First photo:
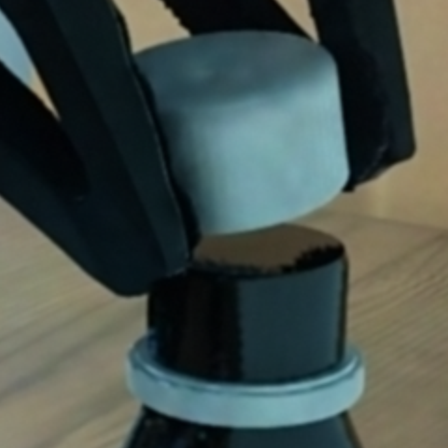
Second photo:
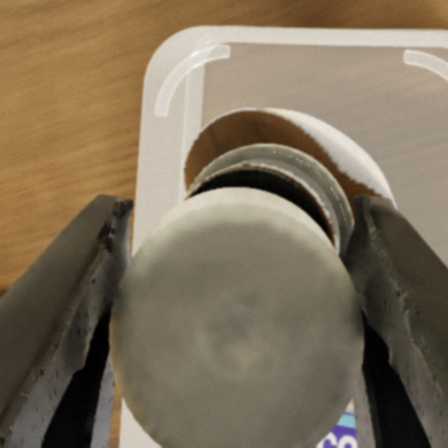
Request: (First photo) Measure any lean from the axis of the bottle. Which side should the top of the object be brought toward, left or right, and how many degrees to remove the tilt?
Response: Right, 7.9°

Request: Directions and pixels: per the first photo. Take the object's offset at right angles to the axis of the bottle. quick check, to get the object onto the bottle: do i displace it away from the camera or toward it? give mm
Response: toward the camera, 4.2 mm

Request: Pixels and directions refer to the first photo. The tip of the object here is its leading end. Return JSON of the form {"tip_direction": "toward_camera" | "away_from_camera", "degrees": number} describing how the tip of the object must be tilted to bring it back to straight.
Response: {"tip_direction": "toward_camera", "degrees": 7.4}

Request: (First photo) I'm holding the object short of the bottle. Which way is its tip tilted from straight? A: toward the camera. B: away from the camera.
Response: B

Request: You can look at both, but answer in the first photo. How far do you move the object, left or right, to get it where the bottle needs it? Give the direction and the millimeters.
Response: 2.9 mm right

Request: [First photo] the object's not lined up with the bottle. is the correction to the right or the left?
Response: to the right

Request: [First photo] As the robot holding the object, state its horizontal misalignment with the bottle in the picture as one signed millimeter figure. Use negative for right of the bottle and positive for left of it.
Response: +2.9 mm
